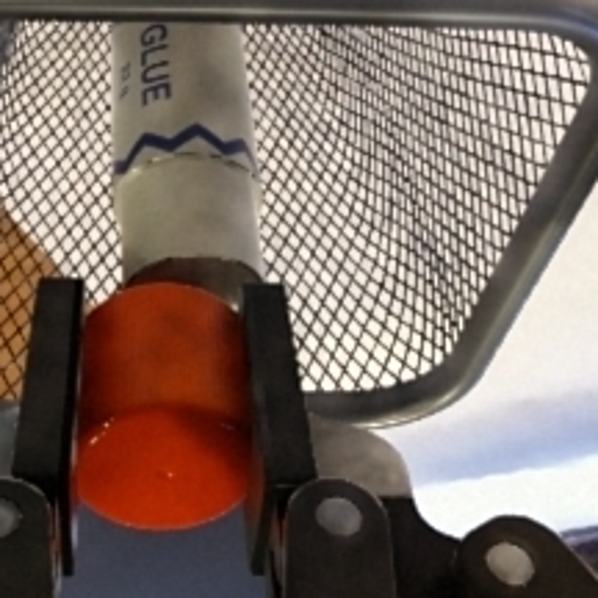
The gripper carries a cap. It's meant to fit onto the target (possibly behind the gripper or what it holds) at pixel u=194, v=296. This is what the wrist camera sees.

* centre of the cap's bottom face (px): [162, 348]
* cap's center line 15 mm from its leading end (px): [164, 421]
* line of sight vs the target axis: 56°
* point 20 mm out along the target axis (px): [201, 407]
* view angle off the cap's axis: 44°
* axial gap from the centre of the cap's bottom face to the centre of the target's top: 10 mm
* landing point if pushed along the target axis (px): [160, 297]

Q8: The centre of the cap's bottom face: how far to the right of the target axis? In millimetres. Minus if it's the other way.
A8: -5

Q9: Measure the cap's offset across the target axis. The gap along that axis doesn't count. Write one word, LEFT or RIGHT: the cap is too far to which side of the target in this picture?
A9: LEFT

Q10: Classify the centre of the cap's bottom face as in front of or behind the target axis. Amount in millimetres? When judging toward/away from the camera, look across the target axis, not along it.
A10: 0 mm

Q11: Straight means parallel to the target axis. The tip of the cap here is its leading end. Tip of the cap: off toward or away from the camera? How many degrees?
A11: Away, 15°

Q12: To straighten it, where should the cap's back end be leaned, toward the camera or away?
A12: It should be leaned away from the camera.
